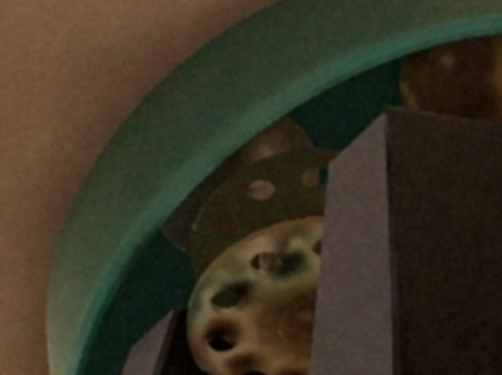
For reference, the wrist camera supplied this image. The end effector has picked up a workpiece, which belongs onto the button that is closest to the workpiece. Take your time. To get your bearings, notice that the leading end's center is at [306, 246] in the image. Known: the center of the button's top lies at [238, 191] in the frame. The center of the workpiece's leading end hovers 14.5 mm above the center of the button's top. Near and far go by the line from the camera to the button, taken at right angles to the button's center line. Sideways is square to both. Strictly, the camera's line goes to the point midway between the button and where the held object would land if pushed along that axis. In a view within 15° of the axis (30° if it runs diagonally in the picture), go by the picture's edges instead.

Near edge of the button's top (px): [196, 125]
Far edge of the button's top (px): [277, 251]
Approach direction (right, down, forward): [-0.29, -0.34, 0.89]
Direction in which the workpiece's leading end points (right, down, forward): [-0.03, -0.44, 0.90]
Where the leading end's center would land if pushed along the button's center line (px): [258, 173]
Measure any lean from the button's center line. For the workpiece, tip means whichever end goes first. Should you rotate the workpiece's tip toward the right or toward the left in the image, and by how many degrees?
Toward the left, 16°
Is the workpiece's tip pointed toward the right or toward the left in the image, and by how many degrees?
Toward the right, 16°
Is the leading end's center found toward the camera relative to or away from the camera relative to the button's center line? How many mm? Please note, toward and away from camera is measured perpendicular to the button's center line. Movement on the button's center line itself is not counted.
0.5 mm toward
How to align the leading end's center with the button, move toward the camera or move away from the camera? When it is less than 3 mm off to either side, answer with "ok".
ok
